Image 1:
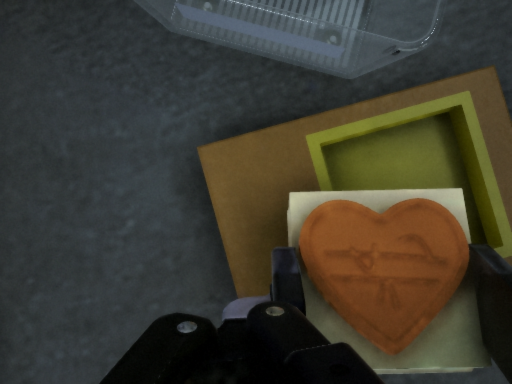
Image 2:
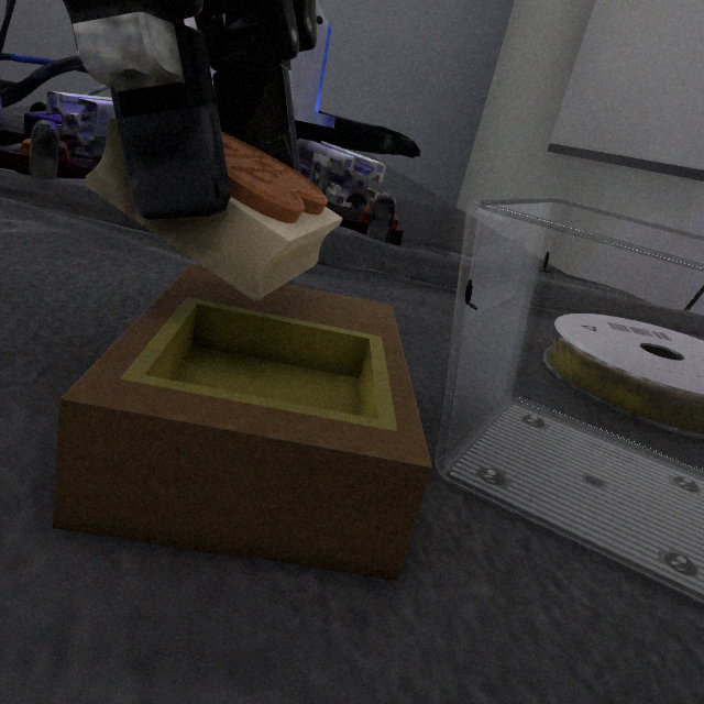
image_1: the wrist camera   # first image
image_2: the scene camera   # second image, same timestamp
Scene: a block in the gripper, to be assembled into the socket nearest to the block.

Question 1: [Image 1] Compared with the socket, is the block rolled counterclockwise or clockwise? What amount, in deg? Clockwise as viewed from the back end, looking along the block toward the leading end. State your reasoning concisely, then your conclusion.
Across its leading end, its midline runs from (290, 289) to (456, 285)
Matched to the socket, that would run from (293, 310) to (451, 265)
So it's rolled about 14° clockwise
Answer: 14° clockwise
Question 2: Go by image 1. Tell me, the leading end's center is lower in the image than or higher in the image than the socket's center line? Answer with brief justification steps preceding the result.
Leading end at (373, 287), socket at (411, 194)
Gap along the axis ≈ 22.4 mm
Pushed straight in, it lands at (360, 280)
Its miss has a component of 85.6 px down in the image
Scale that way ≈ 2.89 px/mm
Offset = 85.6 / 2.89 = 29.6 mm
Answer: lower
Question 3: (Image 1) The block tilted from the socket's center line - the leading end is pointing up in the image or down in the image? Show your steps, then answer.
Leading end at (373, 287)
20 mm back along its center line: (386, 271)
If it were straight, that would be at (388, 296)
The difference has a component of 24.3 px up in the image
At about 3.68 px/mm, that's 24.3 / 3.68 = 6.6 mm
Its back end leans asin(6.6 / 20) = 19° that way, so its leading end points down in the image
Answer: down
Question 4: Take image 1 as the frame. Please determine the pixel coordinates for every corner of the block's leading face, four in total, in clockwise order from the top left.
(286, 212), (445, 208), (470, 372), (294, 376)
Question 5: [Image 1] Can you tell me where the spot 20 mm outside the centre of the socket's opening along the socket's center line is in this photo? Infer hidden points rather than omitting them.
(428, 191)
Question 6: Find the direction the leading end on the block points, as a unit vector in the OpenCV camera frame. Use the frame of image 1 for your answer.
[0.01, 0.37, 0.93]
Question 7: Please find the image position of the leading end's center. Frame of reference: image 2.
(214, 230)
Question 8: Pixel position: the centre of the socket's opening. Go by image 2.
(275, 353)
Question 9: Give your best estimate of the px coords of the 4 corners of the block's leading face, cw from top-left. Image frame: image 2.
(81, 184), (183, 175), (315, 265), (255, 302)
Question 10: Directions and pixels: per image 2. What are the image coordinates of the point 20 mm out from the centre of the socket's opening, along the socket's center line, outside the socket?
(289, 279)
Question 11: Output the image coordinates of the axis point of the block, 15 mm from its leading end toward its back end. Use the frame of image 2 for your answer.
(238, 183)
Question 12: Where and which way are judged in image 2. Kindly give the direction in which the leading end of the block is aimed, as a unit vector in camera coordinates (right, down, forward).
[-0.52, 0.77, 0.38]
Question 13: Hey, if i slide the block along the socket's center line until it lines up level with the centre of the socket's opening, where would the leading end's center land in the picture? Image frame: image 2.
(203, 305)
